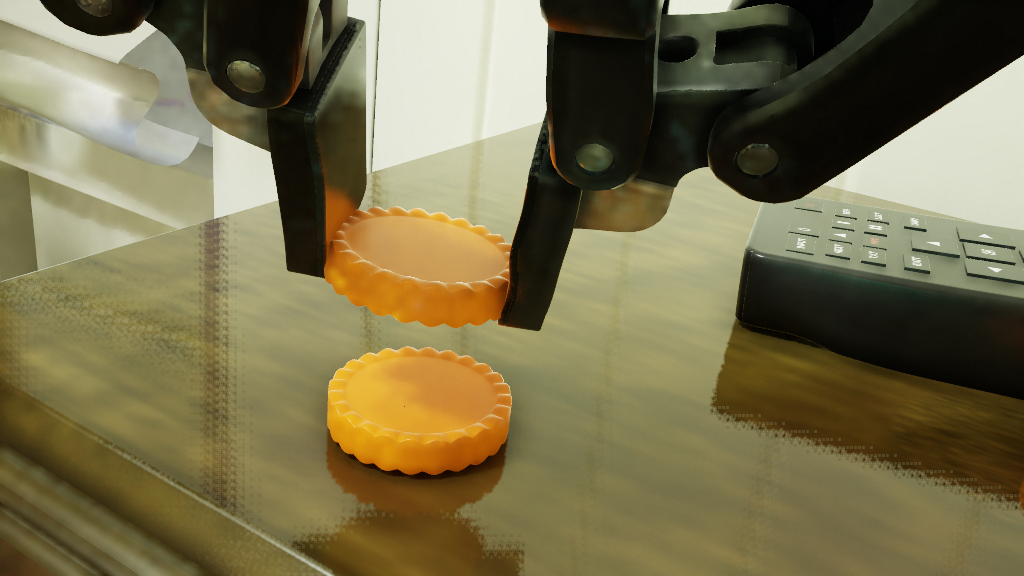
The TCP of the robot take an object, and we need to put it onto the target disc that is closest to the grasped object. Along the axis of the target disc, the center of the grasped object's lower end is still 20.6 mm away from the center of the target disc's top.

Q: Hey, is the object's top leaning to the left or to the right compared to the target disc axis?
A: right
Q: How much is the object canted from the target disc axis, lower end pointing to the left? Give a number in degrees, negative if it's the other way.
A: +6
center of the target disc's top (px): (421, 388)
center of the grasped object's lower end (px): (420, 282)
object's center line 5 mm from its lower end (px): (425, 254)
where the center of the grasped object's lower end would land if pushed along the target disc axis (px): (413, 390)
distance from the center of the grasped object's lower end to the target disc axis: 1.5 mm
